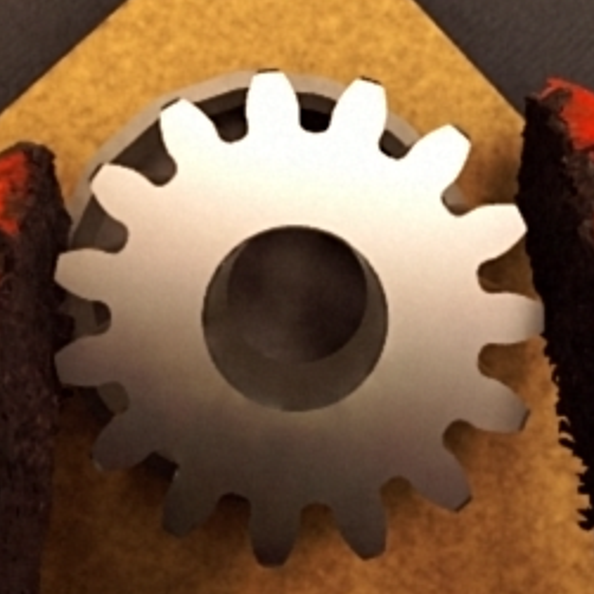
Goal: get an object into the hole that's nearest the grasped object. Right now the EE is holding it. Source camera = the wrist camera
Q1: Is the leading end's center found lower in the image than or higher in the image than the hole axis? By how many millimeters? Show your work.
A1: Leading end at [297, 292], hole at [264, 284]
Gap along the axis ≈ 2.1 mm
Pushed straight in, it lands at [296, 291]
Its miss has a component of 7.4 px toward the bottom of the picture
Scale that way ≈ 9.14 px/mm
Offset = 7.4 / 9.14 = 0.8 mm
Answer: lower, 0.8 mm

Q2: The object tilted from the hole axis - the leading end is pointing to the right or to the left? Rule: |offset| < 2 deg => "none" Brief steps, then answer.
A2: Leading end at [297, 292]
20 mm back along its center line: [295, 311]
If it were straight, that would be at [300, 304]
The difference has a component of 4.7 px to the left
At about 11.21 px/mm, that's 4.7 / 11.21 = 0.4 mm
Its back end leans asin(0.4 / 20) = 1° that way, so its leading end points to the right
Answer: none

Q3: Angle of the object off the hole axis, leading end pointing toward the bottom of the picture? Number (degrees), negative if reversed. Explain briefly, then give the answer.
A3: Leading end at [297, 292]
20 mm back along its center line: [295, 311]
If it were straight, that would be at [300, 304]
The difference has a component of 7.8 px toward the bottom of the picture
At about 11.25 px/mm, that's 7.8 / 11.25 = 0.7 mm
Its back end leans asin(0.7 / 20) = 2° that way, so its leading end points toward the top of the picture
Answer: -2

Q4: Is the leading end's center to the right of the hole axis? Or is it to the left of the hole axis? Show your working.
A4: Leading end at [297, 292], hole at [264, 284]
Gap along the axis ≈ 2.1 mm
Pushed straight in, it lands at [296, 291]
Its miss has a component of 32.2 px to the right
Scale that way ≈ 9.12 px/mm
Offset = 32.2 / 9.12 = 3.5 mm
Answer: right

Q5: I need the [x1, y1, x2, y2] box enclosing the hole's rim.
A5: [69, 88, 464, 483]

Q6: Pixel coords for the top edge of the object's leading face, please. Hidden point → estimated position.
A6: [296, 95]

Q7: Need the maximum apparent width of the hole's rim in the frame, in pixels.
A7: 396 px

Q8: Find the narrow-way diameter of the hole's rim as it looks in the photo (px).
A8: 391 px

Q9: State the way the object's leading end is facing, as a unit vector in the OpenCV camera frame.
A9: [0.05, 0.01, 1.00]

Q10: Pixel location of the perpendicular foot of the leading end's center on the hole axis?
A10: [264, 285]

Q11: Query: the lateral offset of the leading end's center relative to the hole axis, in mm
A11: 3.6 mm
